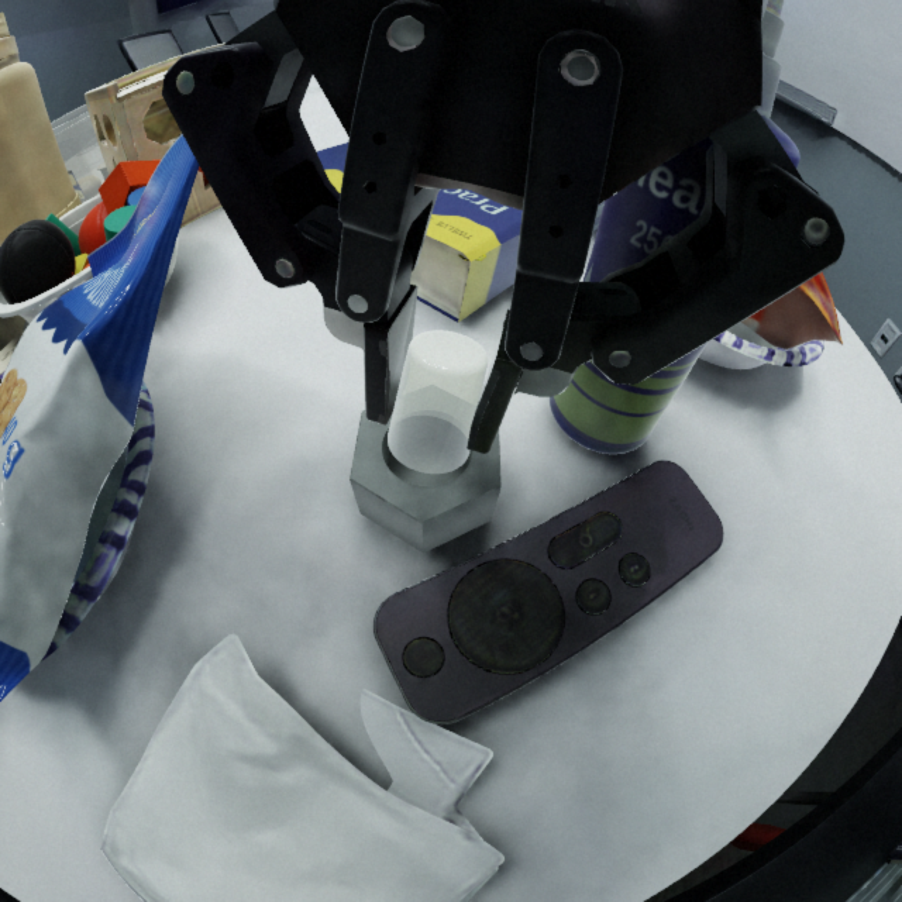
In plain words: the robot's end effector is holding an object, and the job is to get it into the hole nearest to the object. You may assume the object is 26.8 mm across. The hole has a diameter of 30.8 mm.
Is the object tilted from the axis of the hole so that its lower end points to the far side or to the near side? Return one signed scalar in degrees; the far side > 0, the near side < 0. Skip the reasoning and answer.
-12.0
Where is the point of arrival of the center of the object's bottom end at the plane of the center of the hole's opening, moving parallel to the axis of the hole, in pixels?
(428, 453)
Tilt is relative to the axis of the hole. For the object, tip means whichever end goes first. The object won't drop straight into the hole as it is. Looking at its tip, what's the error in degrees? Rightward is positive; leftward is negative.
-8.7°
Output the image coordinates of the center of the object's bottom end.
(428, 442)
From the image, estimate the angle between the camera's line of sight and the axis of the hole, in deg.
33.8
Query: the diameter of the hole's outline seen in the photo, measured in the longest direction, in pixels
91
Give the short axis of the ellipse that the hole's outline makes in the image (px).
76
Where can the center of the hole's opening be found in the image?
(427, 446)
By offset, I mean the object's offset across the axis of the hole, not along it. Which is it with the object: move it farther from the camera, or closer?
Move it farther from the camera, 2.9 mm.
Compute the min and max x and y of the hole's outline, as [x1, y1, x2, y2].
[381, 410, 473, 486]
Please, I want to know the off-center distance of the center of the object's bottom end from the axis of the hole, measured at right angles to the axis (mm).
3.0
